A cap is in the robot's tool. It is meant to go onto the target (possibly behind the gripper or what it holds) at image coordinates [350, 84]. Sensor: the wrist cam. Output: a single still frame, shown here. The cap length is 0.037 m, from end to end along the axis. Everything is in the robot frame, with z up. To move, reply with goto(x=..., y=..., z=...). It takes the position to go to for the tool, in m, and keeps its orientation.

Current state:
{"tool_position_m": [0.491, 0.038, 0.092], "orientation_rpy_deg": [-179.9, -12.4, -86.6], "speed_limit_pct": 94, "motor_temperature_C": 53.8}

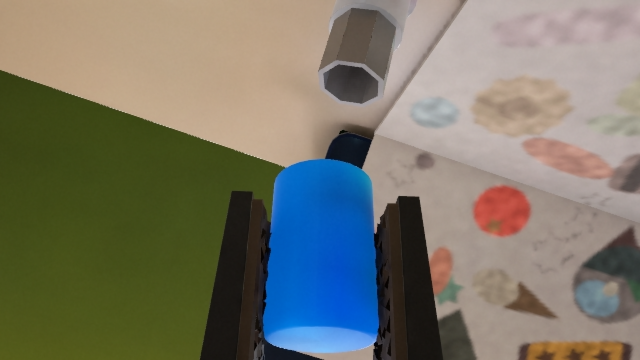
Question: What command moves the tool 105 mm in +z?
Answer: goto(x=0.491, y=0.038, z=0.197)
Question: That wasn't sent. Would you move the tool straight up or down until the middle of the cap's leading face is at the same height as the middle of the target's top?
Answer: goto(x=0.491, y=0.038, z=0.062)
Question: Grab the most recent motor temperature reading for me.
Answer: 53.8 C
